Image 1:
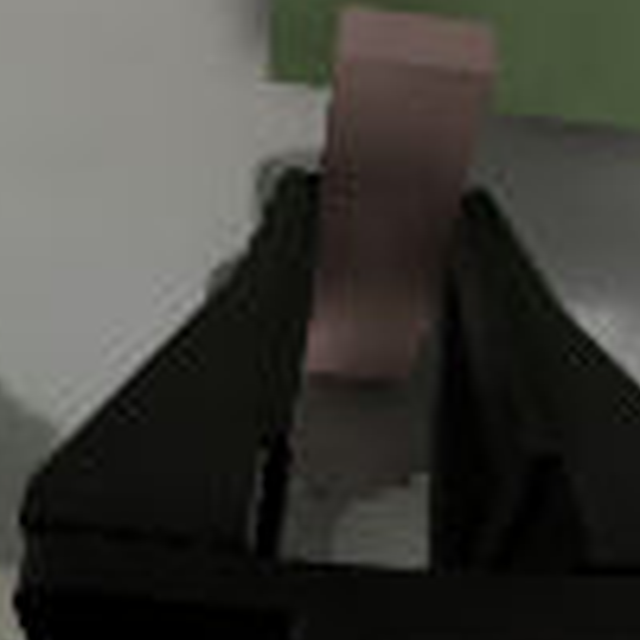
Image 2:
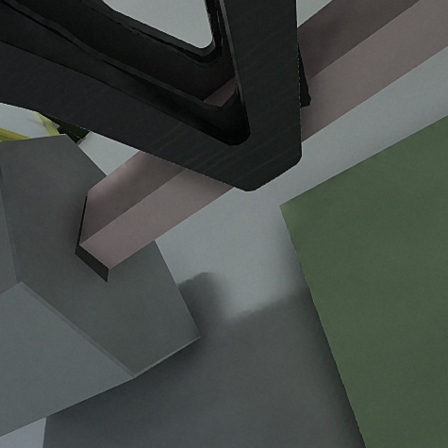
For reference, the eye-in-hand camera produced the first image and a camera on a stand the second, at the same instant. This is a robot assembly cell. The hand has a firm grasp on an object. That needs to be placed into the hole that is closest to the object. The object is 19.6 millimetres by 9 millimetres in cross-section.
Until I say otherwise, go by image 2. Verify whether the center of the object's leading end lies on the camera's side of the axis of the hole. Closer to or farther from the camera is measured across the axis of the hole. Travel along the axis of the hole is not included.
Yes
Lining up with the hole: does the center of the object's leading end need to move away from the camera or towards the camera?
Away
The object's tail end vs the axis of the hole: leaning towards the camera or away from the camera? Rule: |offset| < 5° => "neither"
neither
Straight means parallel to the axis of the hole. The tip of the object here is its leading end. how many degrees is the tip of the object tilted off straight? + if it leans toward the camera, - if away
-1.6°
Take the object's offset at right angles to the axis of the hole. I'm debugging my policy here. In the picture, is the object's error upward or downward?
Upward
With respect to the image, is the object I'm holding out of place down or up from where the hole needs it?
up
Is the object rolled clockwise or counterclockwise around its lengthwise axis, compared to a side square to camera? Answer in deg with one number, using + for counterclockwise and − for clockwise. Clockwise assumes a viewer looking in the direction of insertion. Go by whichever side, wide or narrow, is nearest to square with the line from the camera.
27.6
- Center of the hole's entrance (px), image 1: x=351, y=353
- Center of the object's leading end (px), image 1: x=353, y=354
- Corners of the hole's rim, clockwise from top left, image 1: x=295, y=323, x=410, y=336, x=408, y=383, x=290, y=370
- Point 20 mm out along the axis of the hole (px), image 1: x=364, y=284
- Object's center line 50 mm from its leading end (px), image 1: x=391, y=172
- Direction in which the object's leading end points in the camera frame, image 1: [-0.11, 0.64, 0.76]
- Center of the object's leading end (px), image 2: x=98, y=227
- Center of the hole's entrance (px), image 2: x=95, y=236
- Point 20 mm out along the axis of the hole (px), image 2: x=167, y=192
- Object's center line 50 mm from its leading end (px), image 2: x=297, y=84
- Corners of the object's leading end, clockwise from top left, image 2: x=88, y=190, x=114, y=213, x=109, y=269, x=78, y=245
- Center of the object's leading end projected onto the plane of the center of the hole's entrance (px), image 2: x=90, y=232
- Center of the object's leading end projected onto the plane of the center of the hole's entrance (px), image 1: x=352, y=361
